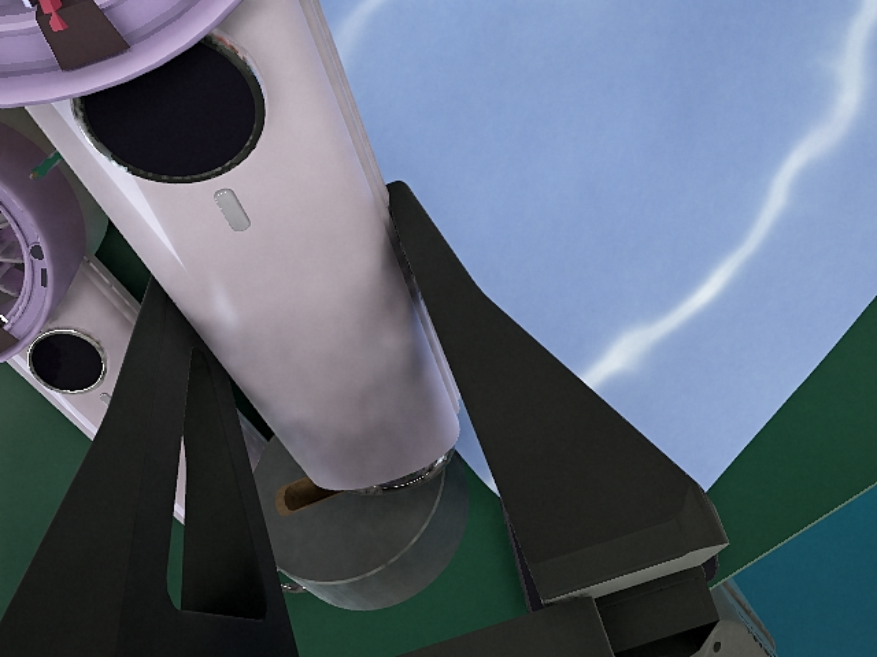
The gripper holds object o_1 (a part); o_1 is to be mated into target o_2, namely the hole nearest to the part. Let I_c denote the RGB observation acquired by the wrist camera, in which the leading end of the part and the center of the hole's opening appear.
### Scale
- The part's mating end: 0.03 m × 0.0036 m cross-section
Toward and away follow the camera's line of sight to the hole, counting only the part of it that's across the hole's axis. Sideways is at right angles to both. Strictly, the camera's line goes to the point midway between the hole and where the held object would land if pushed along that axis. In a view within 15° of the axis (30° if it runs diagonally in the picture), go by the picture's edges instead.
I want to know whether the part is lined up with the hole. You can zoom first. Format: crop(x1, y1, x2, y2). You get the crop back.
crop(130, 150, 630, 650)
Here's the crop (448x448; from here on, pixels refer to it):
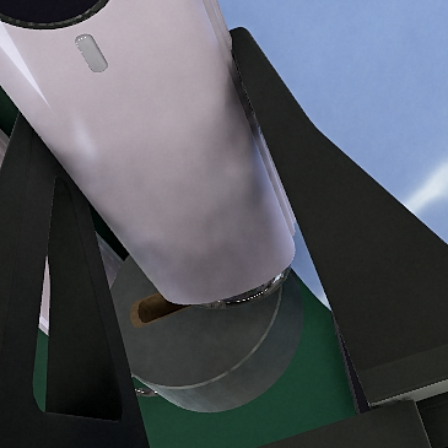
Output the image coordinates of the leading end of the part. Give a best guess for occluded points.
(248, 300)
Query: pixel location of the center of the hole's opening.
(190, 293)
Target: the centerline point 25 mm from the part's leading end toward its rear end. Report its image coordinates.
(223, 257)
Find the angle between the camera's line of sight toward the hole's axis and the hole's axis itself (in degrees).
34
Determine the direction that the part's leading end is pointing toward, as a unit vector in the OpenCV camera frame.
[0.21, 0.59, 0.78]
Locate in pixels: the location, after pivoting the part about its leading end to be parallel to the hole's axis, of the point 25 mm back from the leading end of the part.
(216, 261)
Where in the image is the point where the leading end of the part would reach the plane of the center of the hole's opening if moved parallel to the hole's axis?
(251, 304)
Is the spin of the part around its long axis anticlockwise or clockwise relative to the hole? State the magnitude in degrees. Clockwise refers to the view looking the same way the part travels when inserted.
1 degree clockwise
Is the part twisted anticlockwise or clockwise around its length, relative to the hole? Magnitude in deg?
1 degree clockwise
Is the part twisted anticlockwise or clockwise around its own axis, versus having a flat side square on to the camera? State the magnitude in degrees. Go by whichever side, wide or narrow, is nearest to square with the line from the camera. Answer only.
14 degrees clockwise
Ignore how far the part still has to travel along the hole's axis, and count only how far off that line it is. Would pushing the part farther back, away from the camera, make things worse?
No
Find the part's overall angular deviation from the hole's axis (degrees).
5
